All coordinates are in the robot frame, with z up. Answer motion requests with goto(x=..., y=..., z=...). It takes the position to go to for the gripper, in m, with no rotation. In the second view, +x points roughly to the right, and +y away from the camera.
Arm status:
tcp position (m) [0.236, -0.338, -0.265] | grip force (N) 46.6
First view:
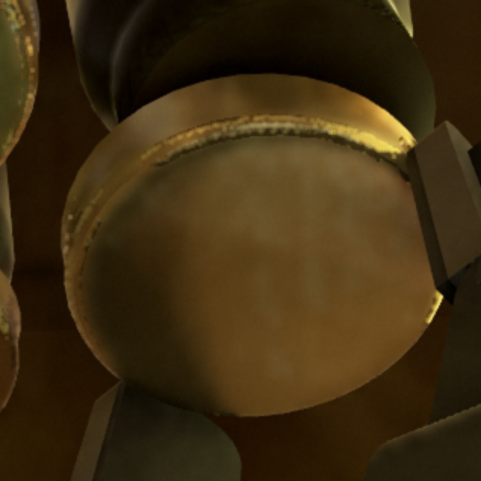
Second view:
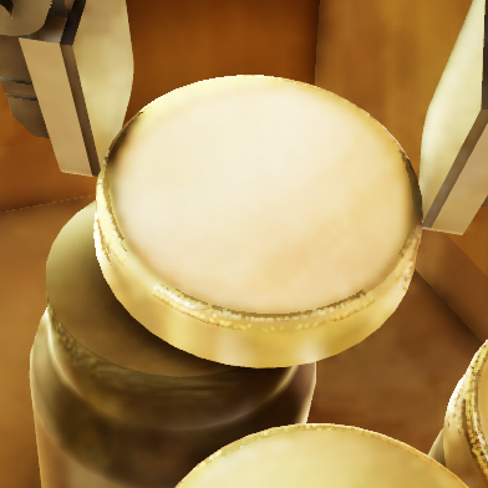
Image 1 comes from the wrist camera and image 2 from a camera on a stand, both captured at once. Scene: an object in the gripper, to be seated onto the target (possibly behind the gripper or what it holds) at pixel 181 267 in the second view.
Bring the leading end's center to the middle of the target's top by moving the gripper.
goto(x=0.225, y=-0.342, z=-0.273)
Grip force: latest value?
46.6 N
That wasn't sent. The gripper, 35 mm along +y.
goto(x=0.236, y=-0.303, z=-0.265)
